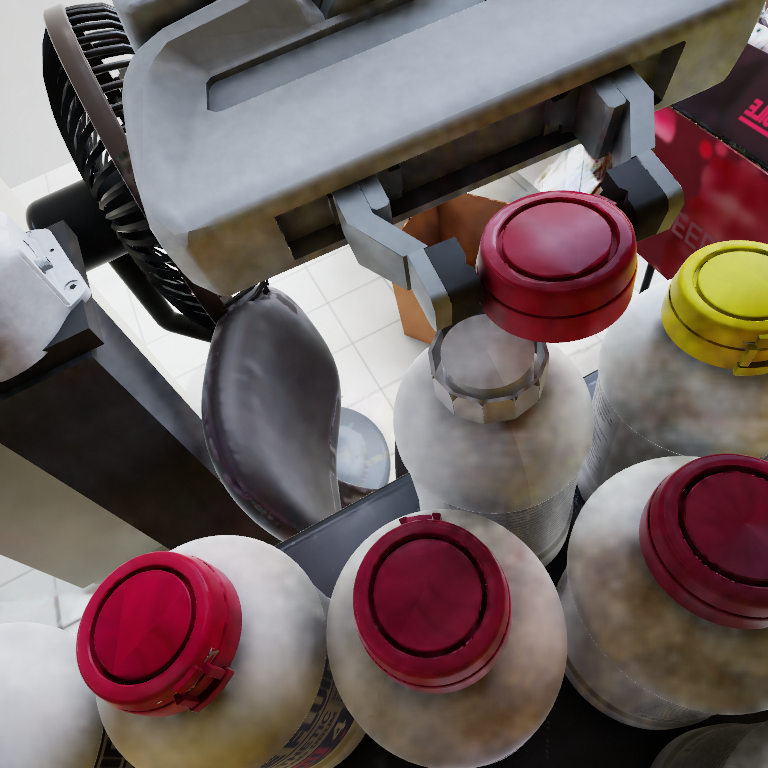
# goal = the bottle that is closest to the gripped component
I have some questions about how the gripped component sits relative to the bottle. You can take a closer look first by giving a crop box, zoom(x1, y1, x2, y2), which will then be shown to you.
zoom(330, 100, 720, 490)
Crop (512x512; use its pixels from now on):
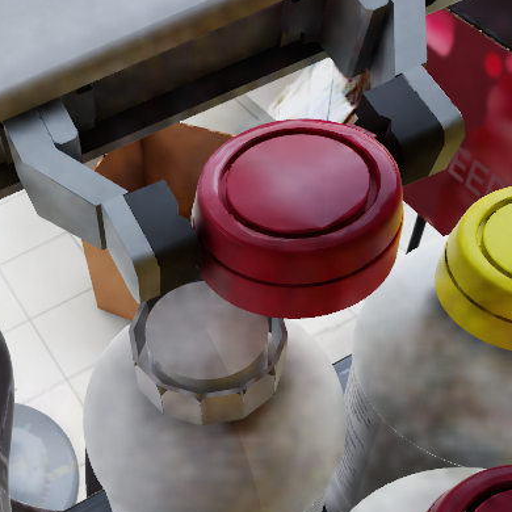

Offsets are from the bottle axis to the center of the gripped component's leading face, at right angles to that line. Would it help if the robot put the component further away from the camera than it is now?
No

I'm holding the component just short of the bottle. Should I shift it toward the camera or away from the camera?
I should shift it toward the camera.

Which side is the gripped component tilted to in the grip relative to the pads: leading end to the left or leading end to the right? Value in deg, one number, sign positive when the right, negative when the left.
-1

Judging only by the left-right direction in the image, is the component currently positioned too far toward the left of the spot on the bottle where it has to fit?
No

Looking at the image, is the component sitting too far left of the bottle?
No

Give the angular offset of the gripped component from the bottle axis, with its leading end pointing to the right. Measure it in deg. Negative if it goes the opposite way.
1
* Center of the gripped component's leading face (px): (295, 238)
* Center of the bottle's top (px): (205, 328)
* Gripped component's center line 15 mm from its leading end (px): (299, 188)
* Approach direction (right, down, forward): [0.18, 0.54, 0.82]
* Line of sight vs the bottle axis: 36°
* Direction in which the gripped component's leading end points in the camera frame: [0.19, 0.54, 0.82]
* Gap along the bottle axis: 2.6 cm
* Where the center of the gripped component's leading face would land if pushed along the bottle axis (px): (288, 310)
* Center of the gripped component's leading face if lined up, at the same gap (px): (202, 259)
